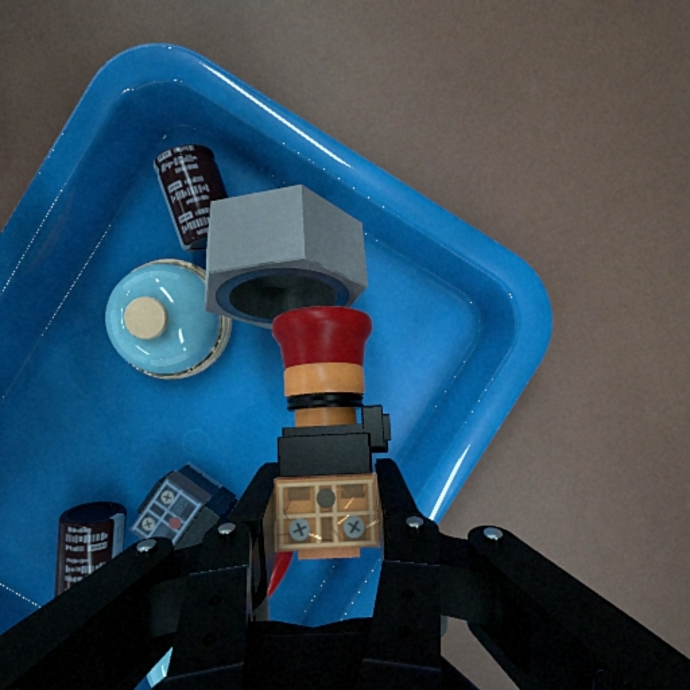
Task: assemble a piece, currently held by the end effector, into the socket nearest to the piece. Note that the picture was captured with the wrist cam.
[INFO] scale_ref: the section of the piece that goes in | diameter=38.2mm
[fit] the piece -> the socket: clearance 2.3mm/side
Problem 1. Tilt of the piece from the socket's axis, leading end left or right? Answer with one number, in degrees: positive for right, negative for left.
+0.8
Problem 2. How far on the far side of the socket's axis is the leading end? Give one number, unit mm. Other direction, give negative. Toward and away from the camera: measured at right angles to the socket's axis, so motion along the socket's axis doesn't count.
-7
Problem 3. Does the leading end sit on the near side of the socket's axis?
yes
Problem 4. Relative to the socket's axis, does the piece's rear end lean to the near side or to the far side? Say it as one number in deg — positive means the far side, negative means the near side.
+6.5
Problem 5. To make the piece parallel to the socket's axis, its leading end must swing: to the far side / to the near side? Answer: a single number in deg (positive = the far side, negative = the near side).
+6.5
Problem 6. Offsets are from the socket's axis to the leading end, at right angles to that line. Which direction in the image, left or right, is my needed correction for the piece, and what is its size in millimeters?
Left, 15 mm
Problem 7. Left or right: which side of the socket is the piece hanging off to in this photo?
right
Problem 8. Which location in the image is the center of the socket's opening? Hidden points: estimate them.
(283, 299)
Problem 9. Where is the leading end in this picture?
(322, 317)
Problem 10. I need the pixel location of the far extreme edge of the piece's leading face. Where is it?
(320, 328)
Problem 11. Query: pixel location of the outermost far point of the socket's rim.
(286, 319)
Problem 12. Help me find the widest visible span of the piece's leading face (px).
95
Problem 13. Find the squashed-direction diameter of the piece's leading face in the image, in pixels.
26
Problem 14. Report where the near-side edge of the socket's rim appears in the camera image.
(280, 274)
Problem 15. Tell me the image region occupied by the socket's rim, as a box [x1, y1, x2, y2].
[228, 274, 337, 319]
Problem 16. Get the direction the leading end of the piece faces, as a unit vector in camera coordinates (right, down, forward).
[-0.05, -0.98, 0.21]
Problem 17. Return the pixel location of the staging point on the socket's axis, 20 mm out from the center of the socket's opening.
(285, 346)
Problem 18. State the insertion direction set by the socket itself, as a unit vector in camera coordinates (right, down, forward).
[-0.07, -0.95, 0.31]
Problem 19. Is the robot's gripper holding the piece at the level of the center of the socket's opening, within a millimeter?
no
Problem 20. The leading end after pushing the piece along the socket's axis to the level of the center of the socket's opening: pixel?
(320, 291)
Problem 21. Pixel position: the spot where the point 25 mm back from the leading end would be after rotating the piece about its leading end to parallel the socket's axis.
(325, 380)
